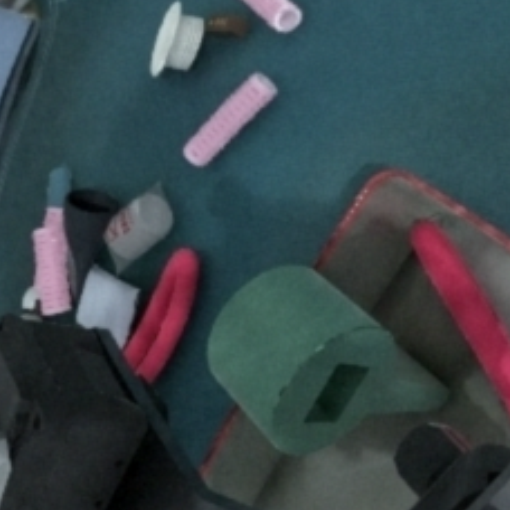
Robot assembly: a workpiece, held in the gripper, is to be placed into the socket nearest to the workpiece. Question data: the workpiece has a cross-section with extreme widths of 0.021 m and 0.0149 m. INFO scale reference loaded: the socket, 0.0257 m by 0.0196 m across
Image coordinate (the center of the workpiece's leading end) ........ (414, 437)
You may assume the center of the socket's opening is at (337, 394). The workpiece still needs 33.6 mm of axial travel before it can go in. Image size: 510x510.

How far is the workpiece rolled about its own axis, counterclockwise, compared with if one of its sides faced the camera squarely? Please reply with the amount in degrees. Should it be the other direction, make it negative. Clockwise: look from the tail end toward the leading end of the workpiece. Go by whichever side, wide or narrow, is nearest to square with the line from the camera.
+19
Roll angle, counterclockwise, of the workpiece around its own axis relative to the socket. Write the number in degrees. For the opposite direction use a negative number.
-4
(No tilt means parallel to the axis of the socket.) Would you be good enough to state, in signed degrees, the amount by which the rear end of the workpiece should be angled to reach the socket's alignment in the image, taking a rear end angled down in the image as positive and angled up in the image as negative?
-4°
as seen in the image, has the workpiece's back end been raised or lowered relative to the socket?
it's been lowered.
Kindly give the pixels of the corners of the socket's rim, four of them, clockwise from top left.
(338, 362), (370, 367), (336, 422), (302, 422)
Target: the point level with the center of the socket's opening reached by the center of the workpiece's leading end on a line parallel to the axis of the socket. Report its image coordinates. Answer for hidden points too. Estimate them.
(351, 378)
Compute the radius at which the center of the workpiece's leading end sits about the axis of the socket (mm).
7.7 mm
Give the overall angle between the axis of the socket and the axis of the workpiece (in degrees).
5°
